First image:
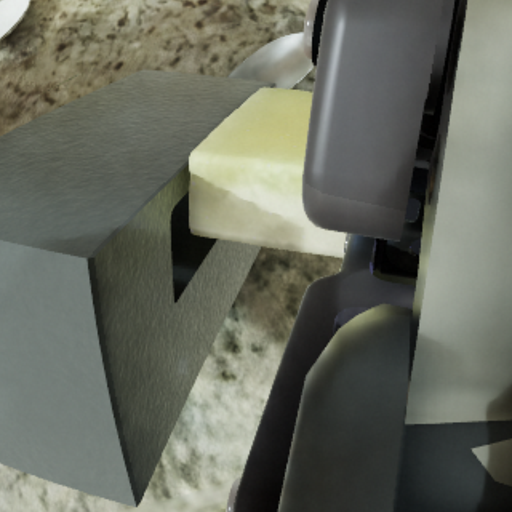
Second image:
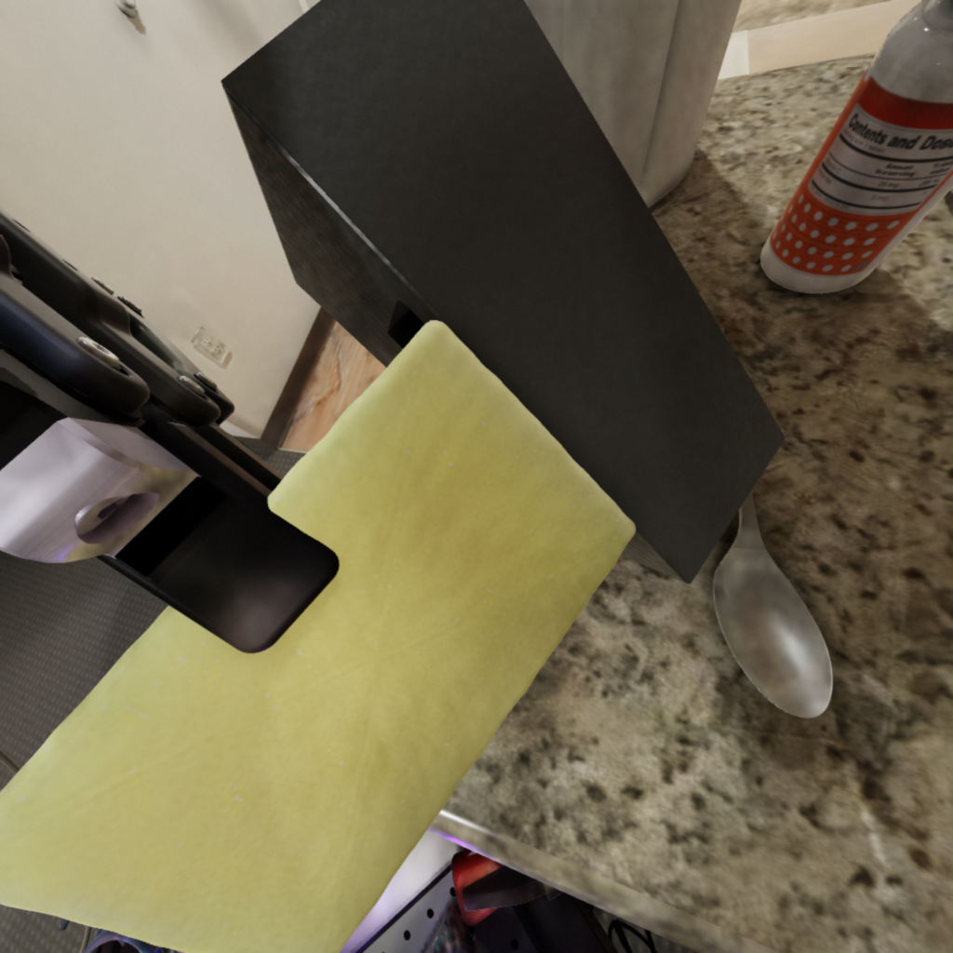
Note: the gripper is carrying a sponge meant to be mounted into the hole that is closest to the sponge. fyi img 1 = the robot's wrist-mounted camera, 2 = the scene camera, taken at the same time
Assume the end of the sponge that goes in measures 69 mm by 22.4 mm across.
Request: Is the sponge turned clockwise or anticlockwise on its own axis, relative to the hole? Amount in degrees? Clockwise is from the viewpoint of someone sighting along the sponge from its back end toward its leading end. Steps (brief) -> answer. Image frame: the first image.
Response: Across its leading end, its midline runs from (225, 182) to (227, 112)
Matched to the hole, that would run from (224, 183) to (227, 112)
So it's rolled about 2° anticlockwise
=> 2° anticlockwise

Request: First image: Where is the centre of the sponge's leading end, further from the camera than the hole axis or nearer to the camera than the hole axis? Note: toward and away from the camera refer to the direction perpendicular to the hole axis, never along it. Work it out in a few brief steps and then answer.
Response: The first image: leading end at (226, 148), hole at (217, 200)
The second image: leading end at (532, 434), hole at (492, 418)
Let g be the gap along the axis, d the offset away from the first image's camera, and s the offset downward in the first image
s ≈ -15.4 mm
In the first image it looks 0.3 mm out along the axis: 0.96 g + 0.27 d + 0.01 s = 0.3
In the second image it looks 10.0 mm across the axis (right is positive): 0.8 d - 0.6 s = 10.0
Solving: g = 0.2 mm, d = 0.9 mm
=> Further

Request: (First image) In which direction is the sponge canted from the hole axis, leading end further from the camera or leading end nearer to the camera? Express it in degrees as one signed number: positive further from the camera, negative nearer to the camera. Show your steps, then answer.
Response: If it were straight, the sponge would be seen about 74° from end-on
It's seen about 74° from end-on
Its back end leans 74 - 74 = 0°
=> 0

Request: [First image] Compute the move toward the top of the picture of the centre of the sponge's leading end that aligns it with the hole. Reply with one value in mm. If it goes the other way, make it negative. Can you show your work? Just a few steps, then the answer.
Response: Leading end at (226, 148), hole at (217, 200)
Gap along the axis ≈ 0.2 mm
Pushed straight in, it lands at (225, 148)
Its miss has a component of 53.2 px toward the top of the picture
Scale that way ≈ 3.45 px/mm
Offset = 53.2 / 3.45 = 15.4 mm
=> -15.4
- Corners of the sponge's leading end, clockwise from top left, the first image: (184, 152), (257, 85), (254, 145), (185, 235)
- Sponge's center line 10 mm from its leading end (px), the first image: (258, 152)
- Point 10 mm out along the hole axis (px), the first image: (250, 205)
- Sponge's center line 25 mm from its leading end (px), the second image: (468, 513)
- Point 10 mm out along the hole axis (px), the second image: (470, 445)
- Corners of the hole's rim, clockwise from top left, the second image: (398, 295), (599, 505), (549, 492), (387, 333)
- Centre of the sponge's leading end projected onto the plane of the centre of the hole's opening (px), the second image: (532, 433)
